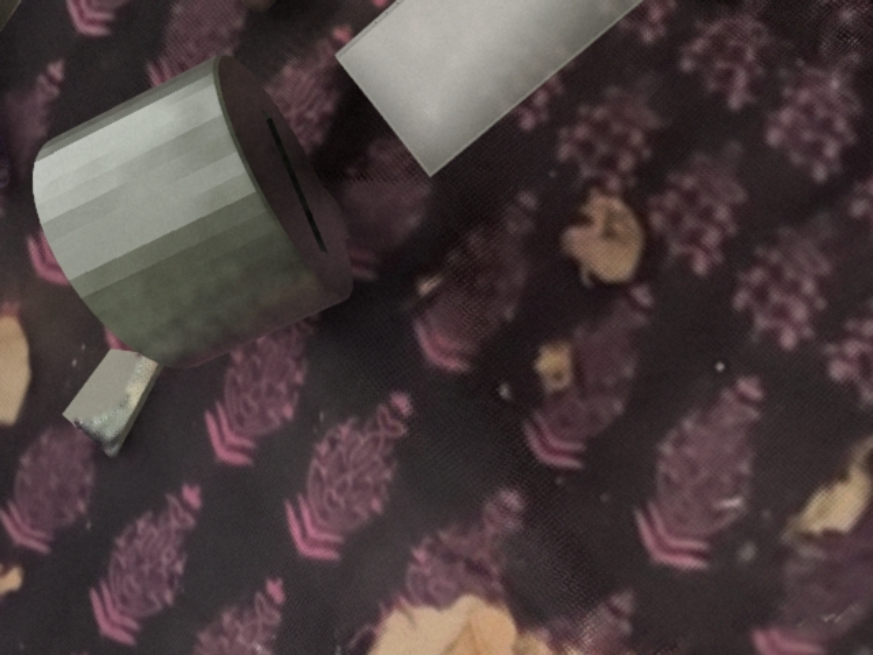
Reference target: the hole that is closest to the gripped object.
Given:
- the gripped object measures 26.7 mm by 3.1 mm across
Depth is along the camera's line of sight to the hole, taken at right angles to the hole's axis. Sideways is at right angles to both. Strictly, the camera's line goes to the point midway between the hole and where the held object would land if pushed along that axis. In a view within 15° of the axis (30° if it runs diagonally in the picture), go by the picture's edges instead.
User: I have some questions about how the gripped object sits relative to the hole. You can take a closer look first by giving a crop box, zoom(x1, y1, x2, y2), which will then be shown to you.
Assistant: zoom(160, 0, 620, 460)
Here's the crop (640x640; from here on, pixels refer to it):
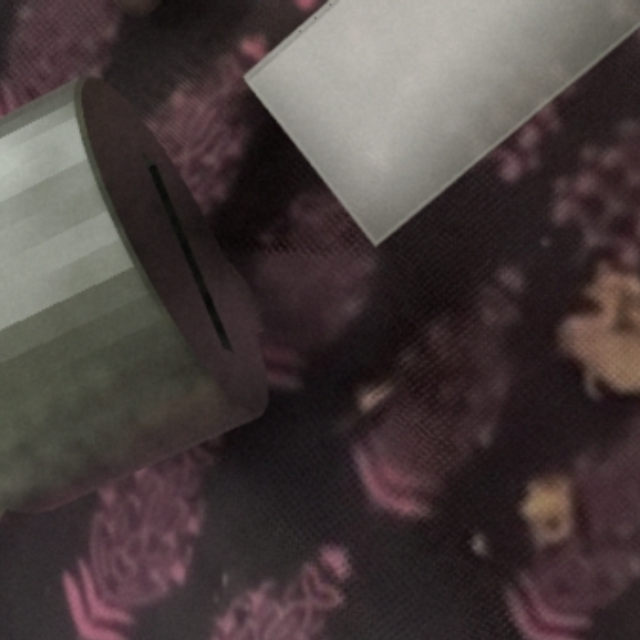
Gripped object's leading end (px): (311, 165)
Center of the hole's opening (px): (188, 253)
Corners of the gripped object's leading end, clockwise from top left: (242, 76), (375, 246), (375, 248), (246, 82)
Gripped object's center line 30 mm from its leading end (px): (493, 9)
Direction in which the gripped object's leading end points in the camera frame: [-0.78, 0.62, 0.10]
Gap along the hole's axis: 19.6 mm
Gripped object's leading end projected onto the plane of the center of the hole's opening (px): (177, 229)

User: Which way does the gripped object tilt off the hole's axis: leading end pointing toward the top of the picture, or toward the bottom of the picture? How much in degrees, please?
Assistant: Down, 14°

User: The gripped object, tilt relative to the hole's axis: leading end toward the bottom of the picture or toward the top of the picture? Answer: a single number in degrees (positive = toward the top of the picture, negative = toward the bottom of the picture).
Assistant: -14

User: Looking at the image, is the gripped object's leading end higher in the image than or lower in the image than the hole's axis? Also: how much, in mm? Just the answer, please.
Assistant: Higher, 3.3 mm

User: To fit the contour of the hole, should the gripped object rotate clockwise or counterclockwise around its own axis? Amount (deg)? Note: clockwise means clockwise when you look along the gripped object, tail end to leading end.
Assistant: Clockwise, 13°
